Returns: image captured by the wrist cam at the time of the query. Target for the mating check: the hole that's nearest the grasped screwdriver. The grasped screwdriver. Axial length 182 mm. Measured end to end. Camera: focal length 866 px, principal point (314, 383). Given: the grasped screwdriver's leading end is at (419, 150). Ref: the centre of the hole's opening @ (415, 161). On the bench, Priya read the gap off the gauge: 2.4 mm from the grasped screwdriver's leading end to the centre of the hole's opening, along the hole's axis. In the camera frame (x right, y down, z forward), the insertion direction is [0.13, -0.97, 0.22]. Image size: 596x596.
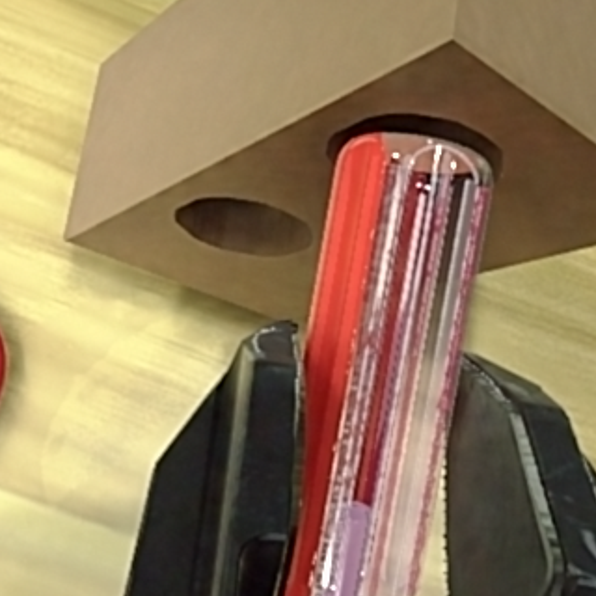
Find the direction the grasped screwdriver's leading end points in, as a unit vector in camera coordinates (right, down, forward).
[0.17, -0.98, -0.03]
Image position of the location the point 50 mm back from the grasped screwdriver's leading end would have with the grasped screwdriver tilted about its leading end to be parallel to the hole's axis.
(377, 503)
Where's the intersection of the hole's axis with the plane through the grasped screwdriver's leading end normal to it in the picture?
(413, 176)
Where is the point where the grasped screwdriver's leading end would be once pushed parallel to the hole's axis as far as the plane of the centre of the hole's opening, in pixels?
(420, 134)
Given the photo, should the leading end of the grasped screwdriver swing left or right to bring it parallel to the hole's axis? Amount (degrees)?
Left, 3°
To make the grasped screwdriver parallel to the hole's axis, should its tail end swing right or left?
Right
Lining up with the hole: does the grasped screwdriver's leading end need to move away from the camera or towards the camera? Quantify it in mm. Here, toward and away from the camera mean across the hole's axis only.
Away, 8 mm
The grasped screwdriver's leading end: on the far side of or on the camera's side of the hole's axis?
Camera's side
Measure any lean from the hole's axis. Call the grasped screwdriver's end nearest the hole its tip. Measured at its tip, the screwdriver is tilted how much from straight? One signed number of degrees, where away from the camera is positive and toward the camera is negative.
-14°
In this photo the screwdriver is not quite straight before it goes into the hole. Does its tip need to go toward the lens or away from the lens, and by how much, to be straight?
Away from the lens, 14°
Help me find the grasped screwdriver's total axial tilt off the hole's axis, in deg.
15°
